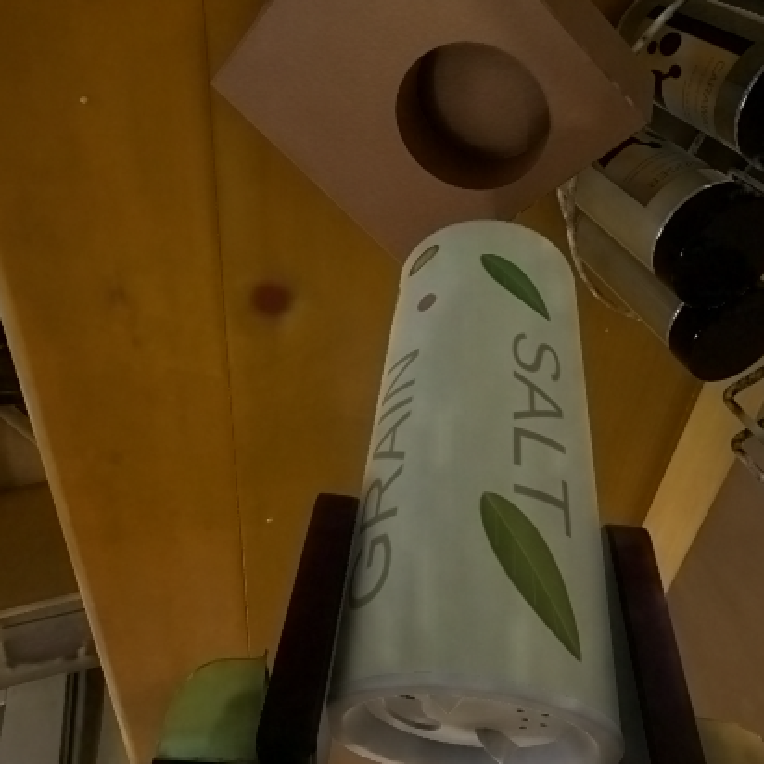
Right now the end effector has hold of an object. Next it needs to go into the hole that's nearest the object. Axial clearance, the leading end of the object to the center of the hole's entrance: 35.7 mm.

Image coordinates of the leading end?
[486, 284]
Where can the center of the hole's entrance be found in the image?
[470, 120]
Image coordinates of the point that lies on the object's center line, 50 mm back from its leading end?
[478, 470]
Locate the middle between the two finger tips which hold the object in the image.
[472, 535]
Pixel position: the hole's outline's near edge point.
[500, 48]
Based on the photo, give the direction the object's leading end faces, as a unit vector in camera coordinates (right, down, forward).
[0.11, -0.64, 0.76]
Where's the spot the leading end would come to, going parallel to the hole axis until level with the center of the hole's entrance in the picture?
[515, 207]
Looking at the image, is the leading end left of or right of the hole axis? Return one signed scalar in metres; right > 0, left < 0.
0.0208
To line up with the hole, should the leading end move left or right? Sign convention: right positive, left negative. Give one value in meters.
-0.0208
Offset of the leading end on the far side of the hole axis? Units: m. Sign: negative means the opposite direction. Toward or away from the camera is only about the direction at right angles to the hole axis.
0.0184
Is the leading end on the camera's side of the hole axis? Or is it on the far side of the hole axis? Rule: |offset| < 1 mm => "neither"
Far side
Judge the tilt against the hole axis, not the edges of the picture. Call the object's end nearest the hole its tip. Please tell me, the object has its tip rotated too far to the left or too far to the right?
Too far to the left.
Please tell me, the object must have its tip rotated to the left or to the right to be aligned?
To the right.
